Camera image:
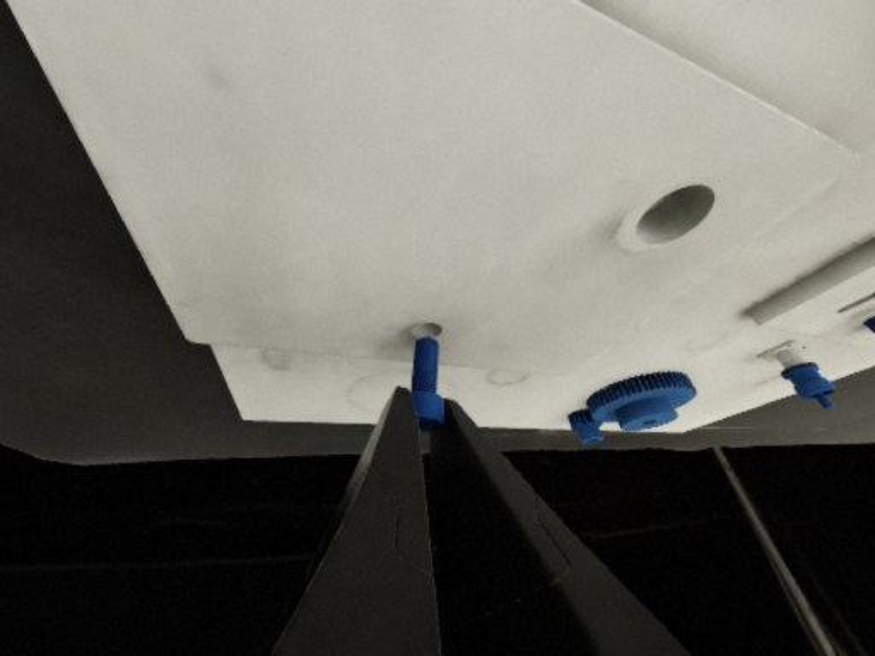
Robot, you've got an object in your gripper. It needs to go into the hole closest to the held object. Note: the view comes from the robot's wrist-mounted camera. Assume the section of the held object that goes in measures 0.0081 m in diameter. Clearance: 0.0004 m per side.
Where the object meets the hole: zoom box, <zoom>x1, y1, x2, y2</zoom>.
<zoom>330, 280, 510, 460</zoom>
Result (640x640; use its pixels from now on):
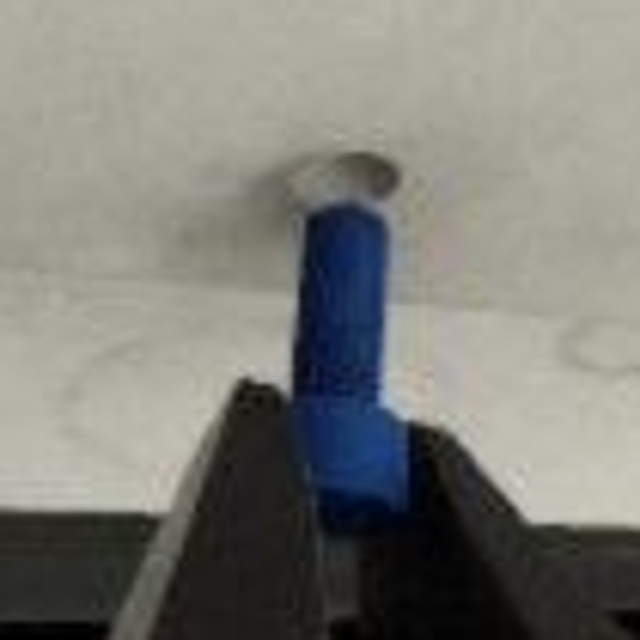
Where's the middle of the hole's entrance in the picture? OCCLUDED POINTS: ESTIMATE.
(353, 181)
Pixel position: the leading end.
(347, 227)
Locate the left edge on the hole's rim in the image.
(306, 185)
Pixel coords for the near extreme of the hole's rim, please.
(351, 154)
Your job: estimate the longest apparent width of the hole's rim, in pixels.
93 px
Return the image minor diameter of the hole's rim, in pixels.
53 px
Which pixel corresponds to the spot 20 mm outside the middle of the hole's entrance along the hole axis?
(368, 371)
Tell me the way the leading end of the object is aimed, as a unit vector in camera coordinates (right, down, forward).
[0.04, -0.81, 0.59]
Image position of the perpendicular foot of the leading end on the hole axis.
(356, 216)
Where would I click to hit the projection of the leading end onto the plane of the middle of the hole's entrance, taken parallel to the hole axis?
(344, 192)
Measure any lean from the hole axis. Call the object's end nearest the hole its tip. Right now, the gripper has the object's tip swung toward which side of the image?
Right
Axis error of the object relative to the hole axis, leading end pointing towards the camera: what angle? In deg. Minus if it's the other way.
-1
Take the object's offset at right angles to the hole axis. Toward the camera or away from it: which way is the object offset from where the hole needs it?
Away
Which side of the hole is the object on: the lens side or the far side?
the far side
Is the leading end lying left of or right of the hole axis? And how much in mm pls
Left, 1 mm
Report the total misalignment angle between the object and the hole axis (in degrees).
7°
